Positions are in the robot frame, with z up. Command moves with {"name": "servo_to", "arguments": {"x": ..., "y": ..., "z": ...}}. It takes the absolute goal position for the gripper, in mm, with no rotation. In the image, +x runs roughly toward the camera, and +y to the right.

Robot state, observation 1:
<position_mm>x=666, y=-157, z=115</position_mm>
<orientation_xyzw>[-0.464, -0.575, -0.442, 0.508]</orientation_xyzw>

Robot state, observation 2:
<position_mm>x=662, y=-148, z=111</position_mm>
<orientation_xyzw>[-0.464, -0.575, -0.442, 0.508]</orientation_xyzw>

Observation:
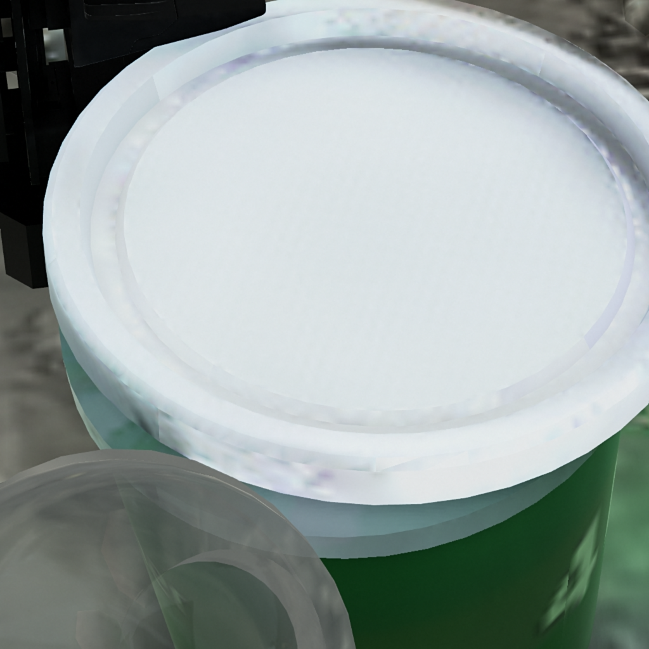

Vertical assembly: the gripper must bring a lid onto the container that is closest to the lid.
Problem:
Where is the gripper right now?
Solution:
x=662, y=-148, z=111
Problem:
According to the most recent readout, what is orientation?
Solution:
[-0.464, -0.575, -0.442, 0.508]
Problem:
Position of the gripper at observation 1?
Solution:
x=666, y=-157, z=115
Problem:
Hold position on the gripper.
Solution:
{"name": "servo_to", "arguments": {"x": 662, "y": -148, "z": 111}}
